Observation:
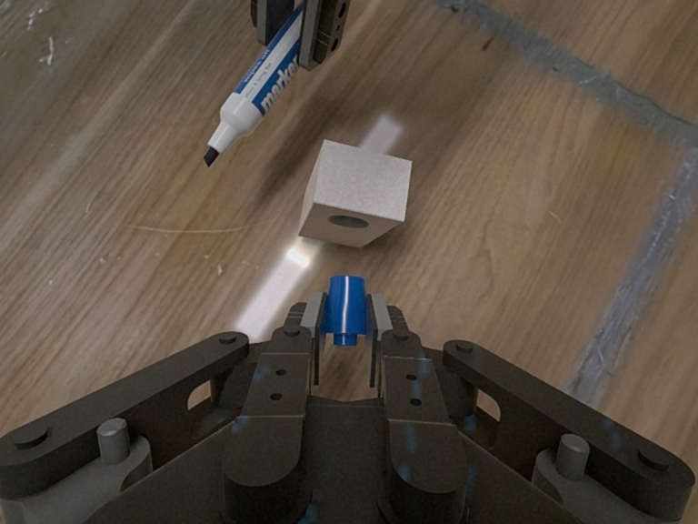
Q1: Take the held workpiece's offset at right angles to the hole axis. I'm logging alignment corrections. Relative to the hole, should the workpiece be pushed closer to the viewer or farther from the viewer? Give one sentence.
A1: It should be pushed farther from the viewer.
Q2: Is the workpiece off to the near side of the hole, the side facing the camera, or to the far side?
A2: near
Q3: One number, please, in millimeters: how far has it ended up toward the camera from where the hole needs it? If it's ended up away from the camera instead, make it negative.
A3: +13 mm
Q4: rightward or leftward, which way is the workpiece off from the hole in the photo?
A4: rightward
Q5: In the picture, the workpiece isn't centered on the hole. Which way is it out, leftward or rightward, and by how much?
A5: Rightward, 4 mm
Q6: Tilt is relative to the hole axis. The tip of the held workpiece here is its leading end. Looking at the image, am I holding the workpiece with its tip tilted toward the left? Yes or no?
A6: Yes
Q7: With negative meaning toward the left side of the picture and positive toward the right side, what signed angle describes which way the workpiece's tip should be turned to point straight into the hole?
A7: +6.2°
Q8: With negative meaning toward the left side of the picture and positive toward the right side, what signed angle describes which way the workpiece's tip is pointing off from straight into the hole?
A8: -6.2°
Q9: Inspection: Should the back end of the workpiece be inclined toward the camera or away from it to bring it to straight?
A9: The back end should be inclined 3.9° away from the camera.
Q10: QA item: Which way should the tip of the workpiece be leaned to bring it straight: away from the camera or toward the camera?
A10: The tip should be leaned 3.9° toward the camera.
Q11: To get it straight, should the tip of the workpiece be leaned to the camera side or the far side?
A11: Lean it 3.9° to the camera side.
